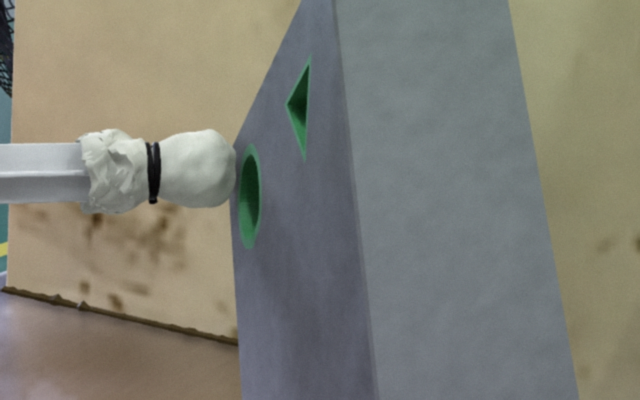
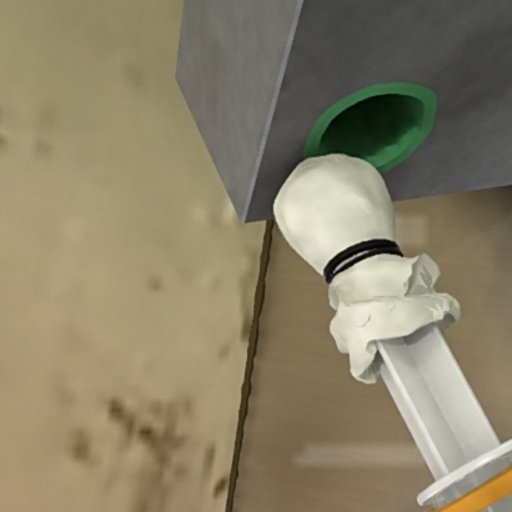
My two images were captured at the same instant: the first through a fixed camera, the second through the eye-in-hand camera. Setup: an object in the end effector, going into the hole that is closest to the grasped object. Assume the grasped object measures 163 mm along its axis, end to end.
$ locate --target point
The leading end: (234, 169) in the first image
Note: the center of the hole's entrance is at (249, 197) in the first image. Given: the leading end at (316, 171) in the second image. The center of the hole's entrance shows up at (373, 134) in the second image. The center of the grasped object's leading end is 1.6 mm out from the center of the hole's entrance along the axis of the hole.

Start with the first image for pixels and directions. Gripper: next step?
Swing the object's rear end 3 deg toward the top of the picture, pivoting on its leading end. Shift the object 7 mm toward the bottom of the picture and 10 mm nearer to the camera. Then guide it straight in.
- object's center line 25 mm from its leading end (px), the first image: (131, 172)
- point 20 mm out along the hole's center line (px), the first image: (164, 195)
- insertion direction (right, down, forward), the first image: [0.96, 0.02, 0.28]
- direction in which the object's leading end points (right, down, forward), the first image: [0.96, -0.03, 0.28]
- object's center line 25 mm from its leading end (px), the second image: (379, 290)
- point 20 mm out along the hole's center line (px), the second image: (421, 226)
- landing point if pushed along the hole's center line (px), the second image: (312, 163)
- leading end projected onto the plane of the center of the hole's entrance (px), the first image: (241, 170)
